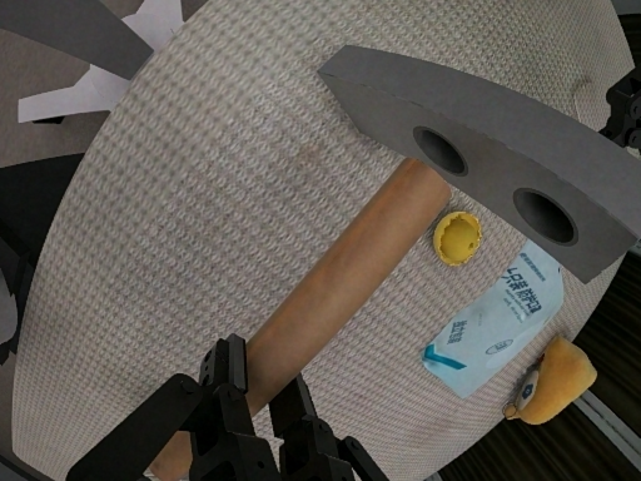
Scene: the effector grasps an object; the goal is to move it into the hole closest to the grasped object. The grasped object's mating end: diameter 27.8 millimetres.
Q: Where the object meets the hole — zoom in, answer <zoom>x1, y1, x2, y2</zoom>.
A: <zoom>300, 120, 550, 370</zoom>
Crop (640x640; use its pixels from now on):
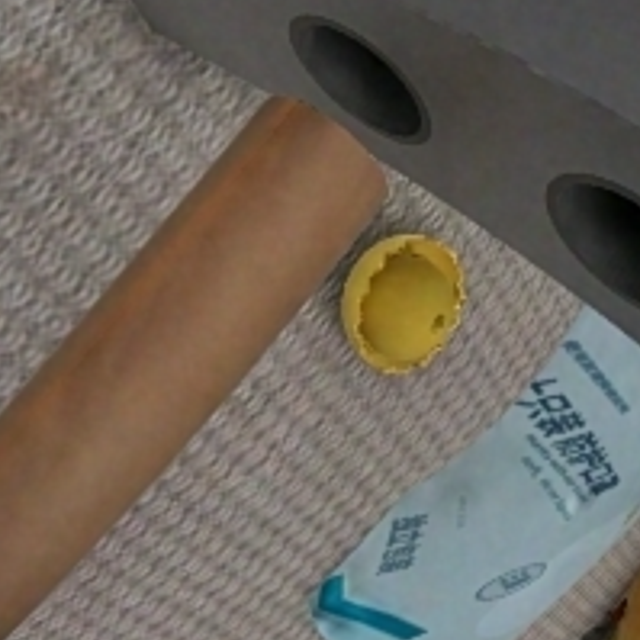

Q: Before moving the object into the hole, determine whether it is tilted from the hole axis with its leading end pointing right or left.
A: Left

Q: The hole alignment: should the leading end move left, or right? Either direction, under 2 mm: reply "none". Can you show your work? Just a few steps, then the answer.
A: Leading end at (326, 149), hole at (358, 81)
Gap along the axis ≈ 14.9 mm
Pushed straight in, it lands at (375, 91)
Its miss has a component of 19.2 px right
Scale that way ≈ 5.49 px/mm
Offset = 19.2 / 5.49 = 3.5 mm
Final answer: Left

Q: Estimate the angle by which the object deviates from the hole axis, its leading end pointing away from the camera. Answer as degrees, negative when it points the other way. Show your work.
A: If it were straight, the object would be seen about 73° from end-on
It's seen about 71° from end-on
Its back end leans 73 - 71 = 2° towards the camera, so its leading end points away from the camera
Final answer: 2
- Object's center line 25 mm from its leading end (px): (240, 255)
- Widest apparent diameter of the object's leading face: 156 px
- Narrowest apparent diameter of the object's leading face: 51 px
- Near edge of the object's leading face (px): (345, 128)
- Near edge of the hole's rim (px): (378, 56)
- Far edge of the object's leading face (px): (310, 166)
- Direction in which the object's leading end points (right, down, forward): [0.64, -0.76, -0.06]
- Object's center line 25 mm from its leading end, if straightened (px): (236, 253)
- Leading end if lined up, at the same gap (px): (309, 138)
